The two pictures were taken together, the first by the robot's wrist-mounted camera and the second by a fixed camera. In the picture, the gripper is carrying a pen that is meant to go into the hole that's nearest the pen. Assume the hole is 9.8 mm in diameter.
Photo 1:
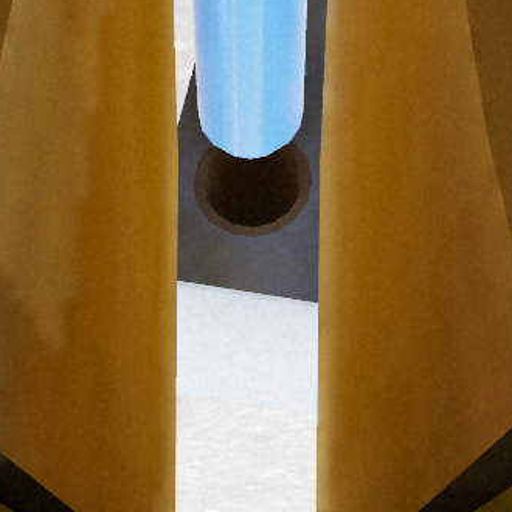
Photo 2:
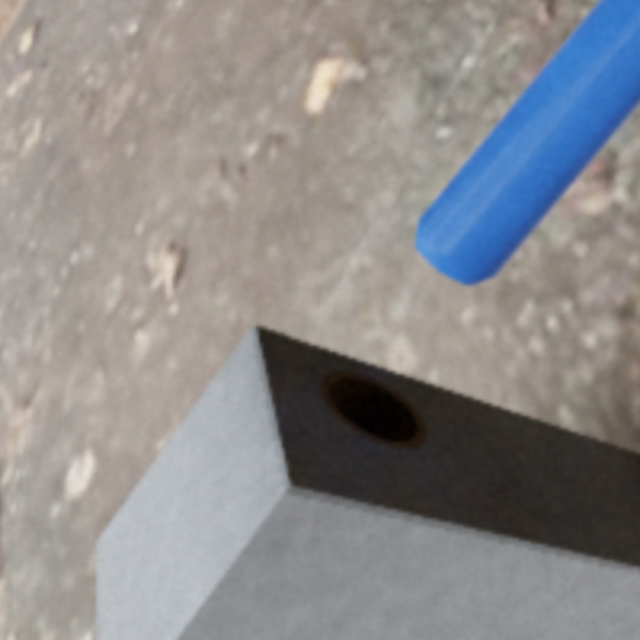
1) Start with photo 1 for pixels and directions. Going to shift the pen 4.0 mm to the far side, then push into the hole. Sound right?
Not yet. Tilt the pen's back end 4 degrees to the near side, pivoting on its leading end. Then make that move, and push it straight in.
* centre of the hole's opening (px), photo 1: (252, 180)
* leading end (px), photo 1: (251, 124)
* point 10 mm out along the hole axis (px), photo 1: (251, 130)
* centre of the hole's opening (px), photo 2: (374, 409)
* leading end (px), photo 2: (445, 262)
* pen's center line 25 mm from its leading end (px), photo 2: (608, 65)
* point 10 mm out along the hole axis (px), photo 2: (431, 333)
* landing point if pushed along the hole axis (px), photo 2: (341, 404)
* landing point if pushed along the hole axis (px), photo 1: (254, 217)
